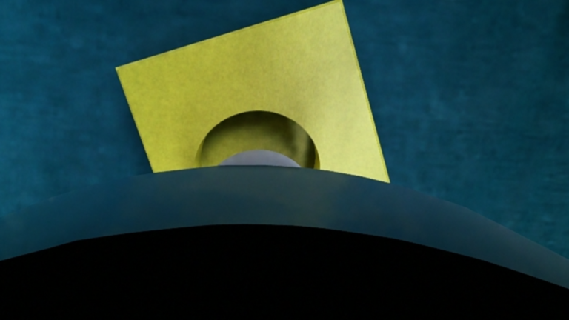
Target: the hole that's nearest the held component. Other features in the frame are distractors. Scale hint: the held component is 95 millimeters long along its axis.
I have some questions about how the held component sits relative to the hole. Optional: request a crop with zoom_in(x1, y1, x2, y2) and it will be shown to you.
zoom_in(90, 0, 400, 310)
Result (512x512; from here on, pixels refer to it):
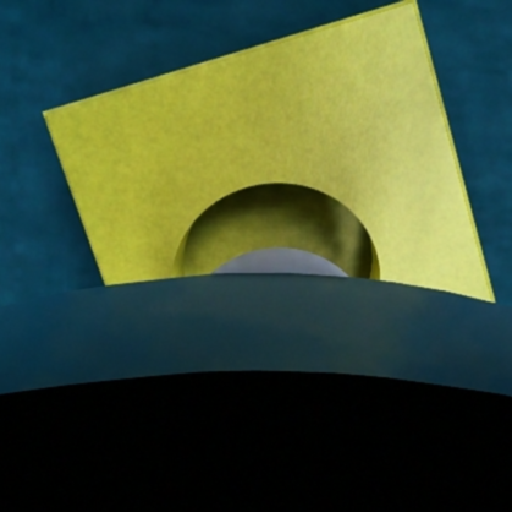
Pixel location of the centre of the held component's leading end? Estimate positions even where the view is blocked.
(276, 339)
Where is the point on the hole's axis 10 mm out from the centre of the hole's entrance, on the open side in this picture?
(275, 292)
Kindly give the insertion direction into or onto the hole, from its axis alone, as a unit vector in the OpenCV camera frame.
[-0.03, -0.22, 0.98]
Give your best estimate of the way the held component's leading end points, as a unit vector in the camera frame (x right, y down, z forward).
[-0.05, -0.10, 0.99]
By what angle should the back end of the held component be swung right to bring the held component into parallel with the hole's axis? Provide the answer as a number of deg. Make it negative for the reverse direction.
0
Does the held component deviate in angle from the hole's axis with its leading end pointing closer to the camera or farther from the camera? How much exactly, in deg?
7° farther
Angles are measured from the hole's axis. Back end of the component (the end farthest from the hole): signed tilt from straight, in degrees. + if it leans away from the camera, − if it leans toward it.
-7°
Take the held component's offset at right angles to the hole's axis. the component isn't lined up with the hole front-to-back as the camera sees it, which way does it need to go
forward, toward the camera
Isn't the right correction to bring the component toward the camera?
Yes
